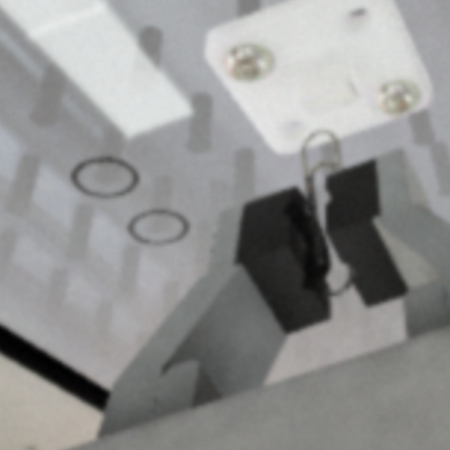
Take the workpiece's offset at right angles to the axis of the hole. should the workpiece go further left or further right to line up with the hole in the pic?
further right
